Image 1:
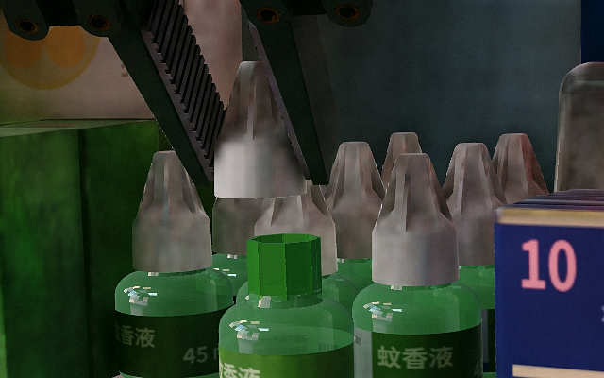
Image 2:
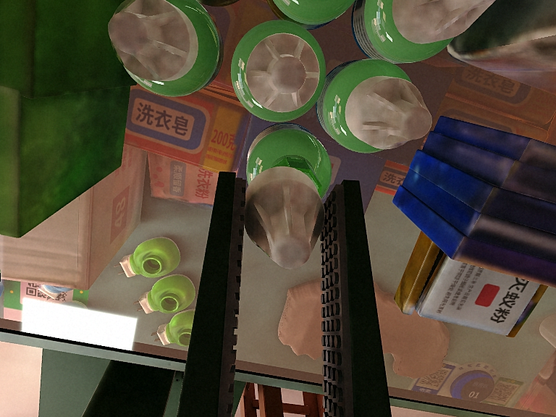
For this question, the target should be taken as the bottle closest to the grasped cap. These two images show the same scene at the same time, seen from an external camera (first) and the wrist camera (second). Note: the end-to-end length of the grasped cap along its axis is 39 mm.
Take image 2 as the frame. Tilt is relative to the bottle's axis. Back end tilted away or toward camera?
toward
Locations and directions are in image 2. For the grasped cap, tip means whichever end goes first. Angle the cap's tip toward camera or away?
toward
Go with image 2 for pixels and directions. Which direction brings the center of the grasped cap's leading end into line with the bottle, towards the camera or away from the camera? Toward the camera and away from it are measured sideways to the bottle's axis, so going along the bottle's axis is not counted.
away
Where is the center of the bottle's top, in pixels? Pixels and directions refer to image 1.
(283, 238)
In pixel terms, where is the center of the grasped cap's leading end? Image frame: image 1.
(260, 195)
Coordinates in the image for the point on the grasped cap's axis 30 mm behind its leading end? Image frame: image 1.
(257, 92)
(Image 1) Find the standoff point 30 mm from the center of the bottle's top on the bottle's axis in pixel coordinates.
(280, 136)
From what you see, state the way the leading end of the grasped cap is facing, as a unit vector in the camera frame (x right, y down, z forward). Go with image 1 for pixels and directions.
[0.03, 1.00, 0.08]
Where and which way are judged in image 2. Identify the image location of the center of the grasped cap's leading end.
(281, 202)
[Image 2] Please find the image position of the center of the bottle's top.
(295, 192)
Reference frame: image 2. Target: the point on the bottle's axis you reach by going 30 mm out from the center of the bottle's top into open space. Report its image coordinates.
(305, 223)
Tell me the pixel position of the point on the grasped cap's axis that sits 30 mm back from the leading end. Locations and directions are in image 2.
(288, 238)
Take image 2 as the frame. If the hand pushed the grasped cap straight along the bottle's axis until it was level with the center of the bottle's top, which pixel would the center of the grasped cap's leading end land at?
(279, 191)
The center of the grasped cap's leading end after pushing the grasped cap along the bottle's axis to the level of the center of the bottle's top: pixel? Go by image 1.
(262, 238)
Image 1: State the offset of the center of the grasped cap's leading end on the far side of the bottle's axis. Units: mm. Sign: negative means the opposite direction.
+2.1
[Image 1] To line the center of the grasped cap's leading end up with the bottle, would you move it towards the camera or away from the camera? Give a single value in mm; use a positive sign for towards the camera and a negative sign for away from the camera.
+2.1
